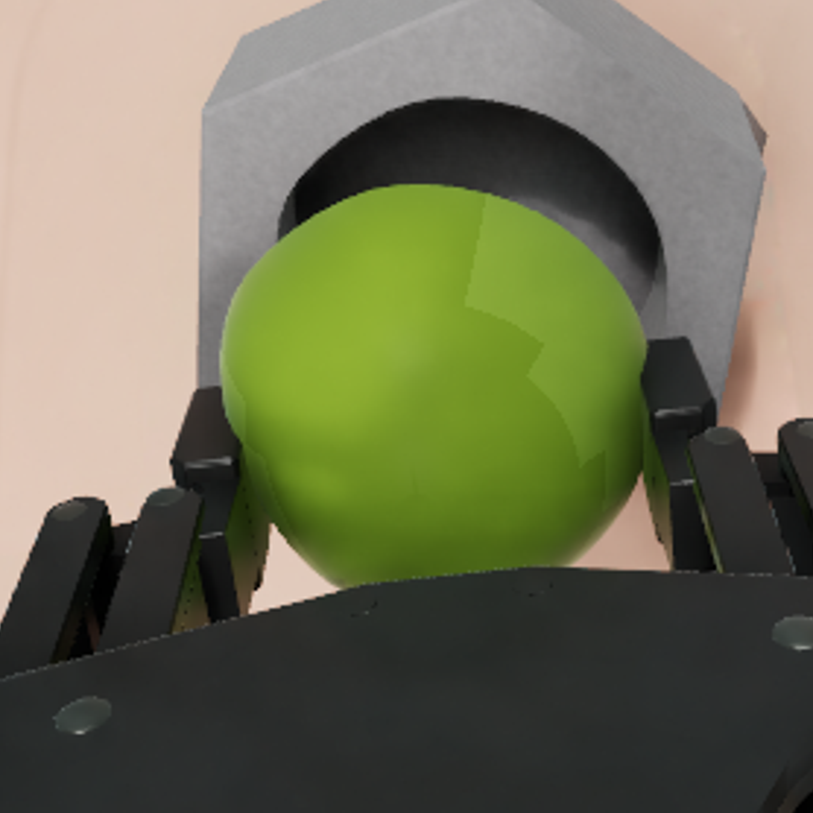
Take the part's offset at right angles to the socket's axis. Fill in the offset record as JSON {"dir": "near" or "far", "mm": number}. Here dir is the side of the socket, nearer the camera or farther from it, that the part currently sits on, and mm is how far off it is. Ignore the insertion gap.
{"dir": "far", "mm": 2.1}
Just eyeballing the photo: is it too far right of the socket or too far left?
It's too far left.
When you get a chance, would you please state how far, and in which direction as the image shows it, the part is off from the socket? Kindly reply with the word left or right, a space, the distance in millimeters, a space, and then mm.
left 3.3 mm
